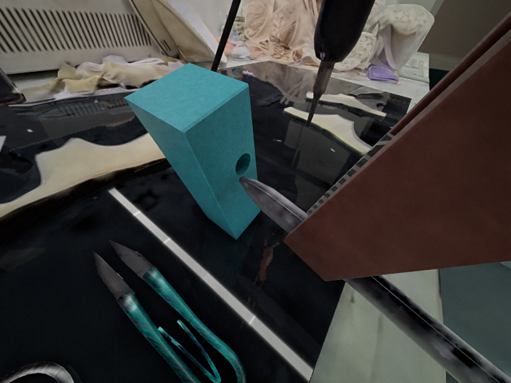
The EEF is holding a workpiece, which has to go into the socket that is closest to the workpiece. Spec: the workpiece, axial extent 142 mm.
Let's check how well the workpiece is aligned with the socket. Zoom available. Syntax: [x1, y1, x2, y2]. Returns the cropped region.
[190, 130, 310, 250]
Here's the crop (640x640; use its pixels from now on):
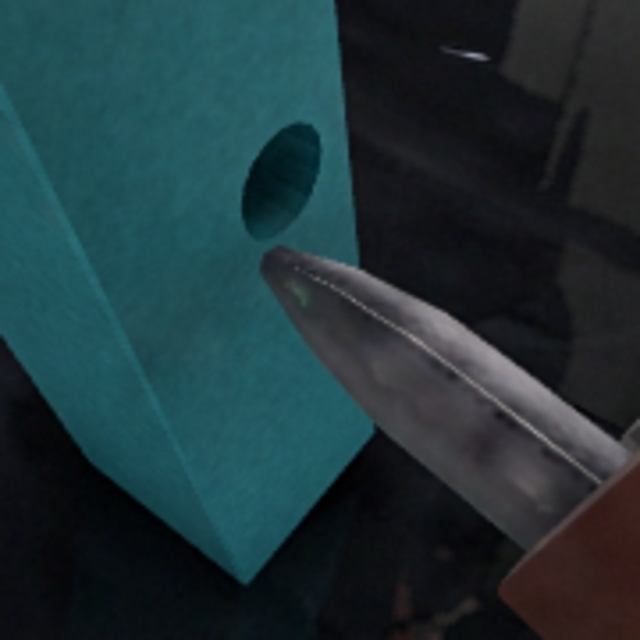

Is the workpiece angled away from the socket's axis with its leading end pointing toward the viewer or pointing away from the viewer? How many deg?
3° toward
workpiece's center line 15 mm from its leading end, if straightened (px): x=406, y=342
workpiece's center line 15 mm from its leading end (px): x=395, y=362
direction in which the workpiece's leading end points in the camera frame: [-0.73, -0.60, 0.32]
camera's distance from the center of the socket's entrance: 8.2 cm
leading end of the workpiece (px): x=263, y=253
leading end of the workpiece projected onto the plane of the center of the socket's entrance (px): x=248, y=244
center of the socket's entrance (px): x=282, y=182
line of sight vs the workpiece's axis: 65°

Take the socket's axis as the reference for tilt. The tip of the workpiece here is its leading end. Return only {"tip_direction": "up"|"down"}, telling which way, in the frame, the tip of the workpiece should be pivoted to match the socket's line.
{"tip_direction": "down"}

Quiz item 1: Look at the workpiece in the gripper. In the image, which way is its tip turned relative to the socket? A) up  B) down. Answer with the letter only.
A
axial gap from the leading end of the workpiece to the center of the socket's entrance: 1.7 mm

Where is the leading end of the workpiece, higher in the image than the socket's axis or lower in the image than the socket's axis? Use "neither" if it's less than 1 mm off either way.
lower
